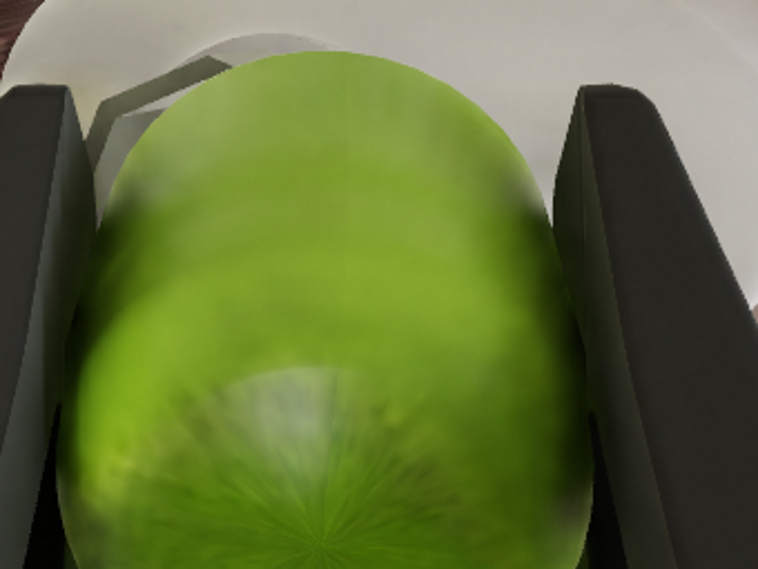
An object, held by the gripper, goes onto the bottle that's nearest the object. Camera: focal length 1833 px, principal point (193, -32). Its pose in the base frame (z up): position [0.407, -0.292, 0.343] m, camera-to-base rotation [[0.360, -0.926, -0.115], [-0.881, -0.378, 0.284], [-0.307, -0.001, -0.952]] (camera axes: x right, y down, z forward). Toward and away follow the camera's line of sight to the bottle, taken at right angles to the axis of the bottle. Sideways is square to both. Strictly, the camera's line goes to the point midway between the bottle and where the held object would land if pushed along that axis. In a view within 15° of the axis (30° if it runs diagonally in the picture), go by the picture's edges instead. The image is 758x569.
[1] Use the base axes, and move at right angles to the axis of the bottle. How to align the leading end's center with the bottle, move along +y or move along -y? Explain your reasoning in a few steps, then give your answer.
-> Move down in the image ≈ -5.4 mm, along [-0.63, -0.77, 0.00]
Move farther from the camera ≈ 8.5 mm, along [-0.77, 0.63, 0.00]
y: -5.4 × -0.77 + 8.5 × 0.63 = 9.5 mm
Answer: +y
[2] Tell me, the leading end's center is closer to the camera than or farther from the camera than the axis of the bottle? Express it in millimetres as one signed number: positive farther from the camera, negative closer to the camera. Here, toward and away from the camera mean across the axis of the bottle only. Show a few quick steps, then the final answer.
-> Leading end at (324, 259), bottle at (209, 219)
Gap along the axis ≈ 9.5 mm
Pushed straight on, it lands at (360, 237)
Its miss has a component of 126.5 px closer to the camera
Scale that way ≈ 14.92 px/mm
Offset = 126.5 / 14.92 = 8.5 mm
Answer: -8.5
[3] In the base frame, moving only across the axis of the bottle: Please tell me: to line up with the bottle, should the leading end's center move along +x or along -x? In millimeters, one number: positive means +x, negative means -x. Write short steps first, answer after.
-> Move down in the image ≈ -5.4 mm, along [-0.63, -0.77, 0.00]
Move farther from the camera ≈ 8.5 mm, along [-0.77, 0.63, 0.00]
x: -5.4 × -0.63 + 8.5 × -0.77 = -3.1 mm
Answer: -3.1
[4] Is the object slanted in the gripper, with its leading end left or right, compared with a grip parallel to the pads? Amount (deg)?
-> 0°
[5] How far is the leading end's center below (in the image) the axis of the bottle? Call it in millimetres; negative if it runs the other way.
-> 5.4
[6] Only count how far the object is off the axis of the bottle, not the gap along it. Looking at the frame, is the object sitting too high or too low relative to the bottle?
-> Too low
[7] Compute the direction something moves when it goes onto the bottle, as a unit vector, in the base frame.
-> [0.00, 0.00, -1.00]
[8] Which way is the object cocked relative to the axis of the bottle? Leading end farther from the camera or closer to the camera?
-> farther
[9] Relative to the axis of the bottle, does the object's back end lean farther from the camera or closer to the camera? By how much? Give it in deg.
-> closer, 4°
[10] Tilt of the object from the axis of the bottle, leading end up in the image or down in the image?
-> up
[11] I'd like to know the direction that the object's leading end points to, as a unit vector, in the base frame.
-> [0.17, 0.31, -0.94]
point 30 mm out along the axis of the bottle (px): (27, 297)
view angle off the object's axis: 25°
